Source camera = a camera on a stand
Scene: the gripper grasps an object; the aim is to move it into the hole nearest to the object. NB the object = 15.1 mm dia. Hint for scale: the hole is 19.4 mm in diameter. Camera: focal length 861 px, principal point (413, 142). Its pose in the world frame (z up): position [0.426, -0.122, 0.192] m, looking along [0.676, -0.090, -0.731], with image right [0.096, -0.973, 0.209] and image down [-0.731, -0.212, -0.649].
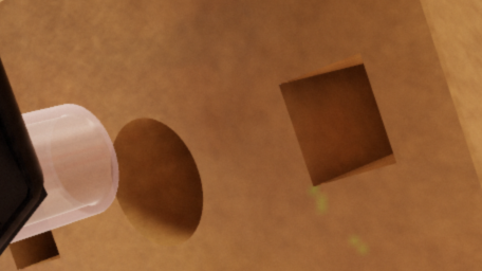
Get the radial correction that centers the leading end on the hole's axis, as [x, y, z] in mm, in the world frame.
[-3.4, -1.4, -5.4]

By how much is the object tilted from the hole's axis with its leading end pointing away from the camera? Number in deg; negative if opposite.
-0.3

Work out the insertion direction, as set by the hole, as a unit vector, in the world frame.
[0.76, -0.54, -0.35]

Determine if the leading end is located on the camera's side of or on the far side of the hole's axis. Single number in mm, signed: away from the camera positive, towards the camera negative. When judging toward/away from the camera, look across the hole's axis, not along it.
-2.3

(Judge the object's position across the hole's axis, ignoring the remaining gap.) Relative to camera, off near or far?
Near

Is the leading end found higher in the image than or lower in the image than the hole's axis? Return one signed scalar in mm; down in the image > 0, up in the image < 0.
-6.1
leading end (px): (81, 159)
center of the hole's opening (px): (155, 182)
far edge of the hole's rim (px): (115, 194)
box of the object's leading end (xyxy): [45, 103, 119, 214]
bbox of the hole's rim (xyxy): [110, 118, 203, 246]
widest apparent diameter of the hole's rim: 133 px
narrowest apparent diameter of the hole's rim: 86 px
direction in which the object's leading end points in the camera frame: [0.53, -0.22, 0.82]
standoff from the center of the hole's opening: 12.1 mm
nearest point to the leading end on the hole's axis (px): (85, 205)
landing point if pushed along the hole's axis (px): (152, 139)
